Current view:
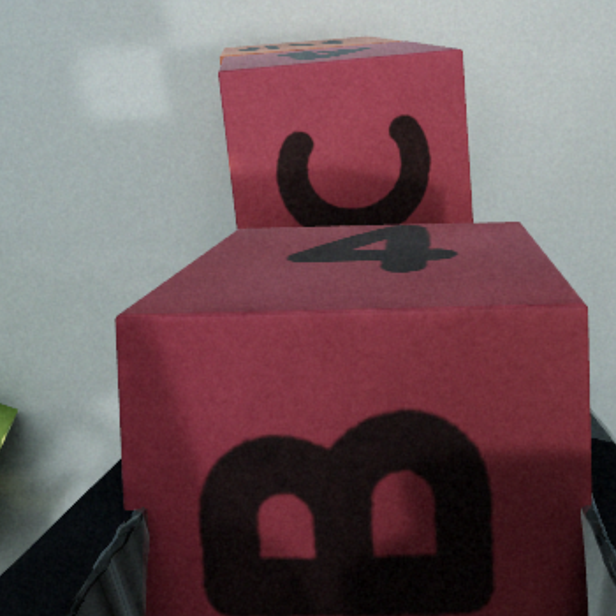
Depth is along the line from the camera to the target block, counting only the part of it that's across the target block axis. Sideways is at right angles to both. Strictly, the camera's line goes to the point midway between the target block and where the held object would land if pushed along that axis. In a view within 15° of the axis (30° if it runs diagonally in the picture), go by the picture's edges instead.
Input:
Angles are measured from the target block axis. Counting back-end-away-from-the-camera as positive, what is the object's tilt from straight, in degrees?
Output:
-12 degrees

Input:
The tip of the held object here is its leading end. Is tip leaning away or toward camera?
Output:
away

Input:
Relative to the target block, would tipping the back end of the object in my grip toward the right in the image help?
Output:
Yes

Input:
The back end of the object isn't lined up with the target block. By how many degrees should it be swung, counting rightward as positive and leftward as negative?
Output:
+10°

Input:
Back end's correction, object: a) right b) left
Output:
a

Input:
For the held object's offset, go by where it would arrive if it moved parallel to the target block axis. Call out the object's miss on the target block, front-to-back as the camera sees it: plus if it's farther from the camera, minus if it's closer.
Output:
+25.0 mm

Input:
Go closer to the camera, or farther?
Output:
Closer.

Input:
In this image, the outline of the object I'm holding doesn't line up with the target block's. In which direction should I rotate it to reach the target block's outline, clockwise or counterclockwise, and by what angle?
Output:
Counterclockwise, 3°.

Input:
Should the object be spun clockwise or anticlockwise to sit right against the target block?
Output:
anticlockwise

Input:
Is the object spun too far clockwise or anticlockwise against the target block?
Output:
clockwise
